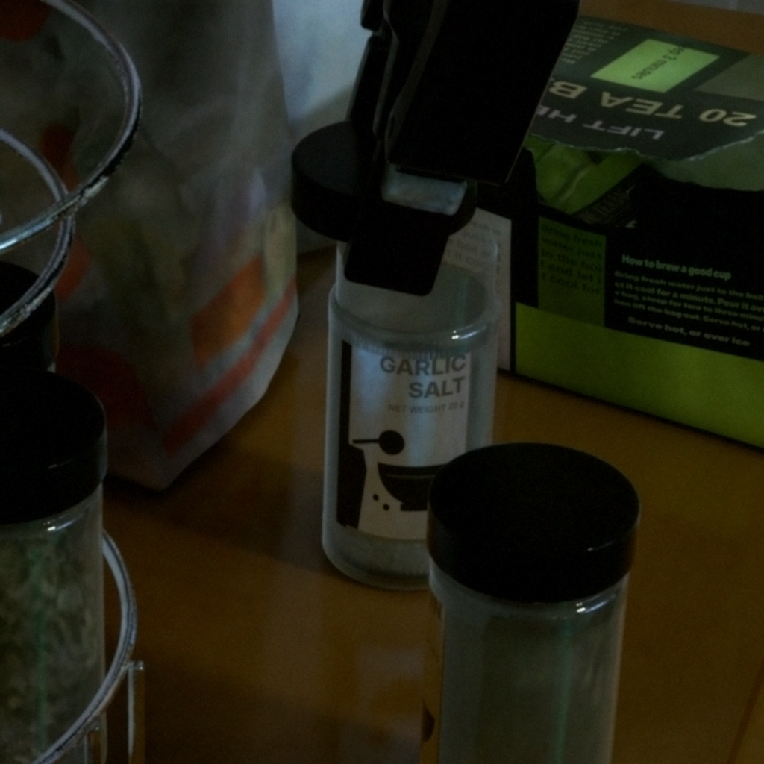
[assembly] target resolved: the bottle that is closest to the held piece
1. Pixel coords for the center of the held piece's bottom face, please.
(382, 203)
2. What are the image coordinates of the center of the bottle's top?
(415, 295)
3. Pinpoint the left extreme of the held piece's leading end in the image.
(289, 199)
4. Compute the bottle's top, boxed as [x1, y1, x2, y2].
[330, 256, 500, 337]
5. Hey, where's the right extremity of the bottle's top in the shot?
(501, 299)
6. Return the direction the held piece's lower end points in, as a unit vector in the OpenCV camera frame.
[-0.03, 0.85, 0.52]
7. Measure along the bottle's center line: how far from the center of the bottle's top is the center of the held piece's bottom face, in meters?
0.0283 m
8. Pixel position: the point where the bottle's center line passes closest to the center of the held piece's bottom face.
(419, 193)
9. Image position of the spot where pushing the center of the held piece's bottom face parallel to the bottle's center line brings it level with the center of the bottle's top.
(378, 305)
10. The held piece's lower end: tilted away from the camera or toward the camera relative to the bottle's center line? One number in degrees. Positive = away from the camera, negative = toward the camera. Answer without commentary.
1
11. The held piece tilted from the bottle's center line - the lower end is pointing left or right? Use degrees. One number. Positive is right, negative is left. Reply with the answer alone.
0
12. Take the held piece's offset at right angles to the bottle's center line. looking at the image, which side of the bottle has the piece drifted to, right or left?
left
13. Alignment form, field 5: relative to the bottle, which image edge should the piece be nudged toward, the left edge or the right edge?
Right edge
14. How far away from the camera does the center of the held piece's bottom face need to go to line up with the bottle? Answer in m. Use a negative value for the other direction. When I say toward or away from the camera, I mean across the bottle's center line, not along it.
0.0059
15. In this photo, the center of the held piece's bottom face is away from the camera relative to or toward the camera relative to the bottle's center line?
toward
